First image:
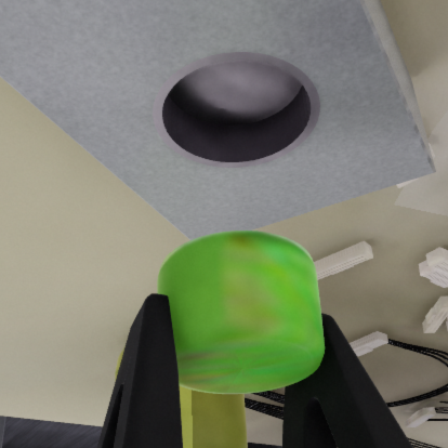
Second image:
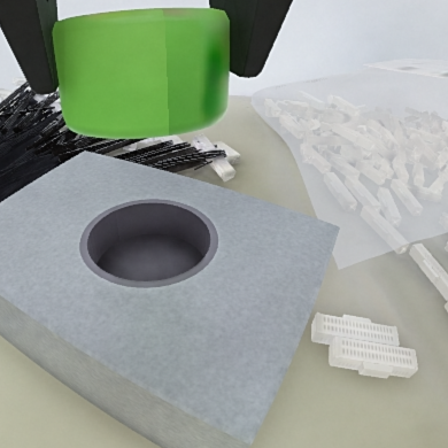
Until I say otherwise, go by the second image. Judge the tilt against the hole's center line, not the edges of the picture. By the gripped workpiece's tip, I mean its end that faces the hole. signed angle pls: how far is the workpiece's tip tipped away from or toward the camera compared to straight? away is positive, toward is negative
-2°
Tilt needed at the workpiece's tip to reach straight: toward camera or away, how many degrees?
Away, 2°
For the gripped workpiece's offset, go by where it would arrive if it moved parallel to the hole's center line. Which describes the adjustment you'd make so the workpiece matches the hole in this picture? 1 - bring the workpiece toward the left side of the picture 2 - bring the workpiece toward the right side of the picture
1
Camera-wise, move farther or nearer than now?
Farther
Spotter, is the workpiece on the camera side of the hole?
Yes
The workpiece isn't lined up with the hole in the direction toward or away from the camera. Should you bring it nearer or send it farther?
Farther
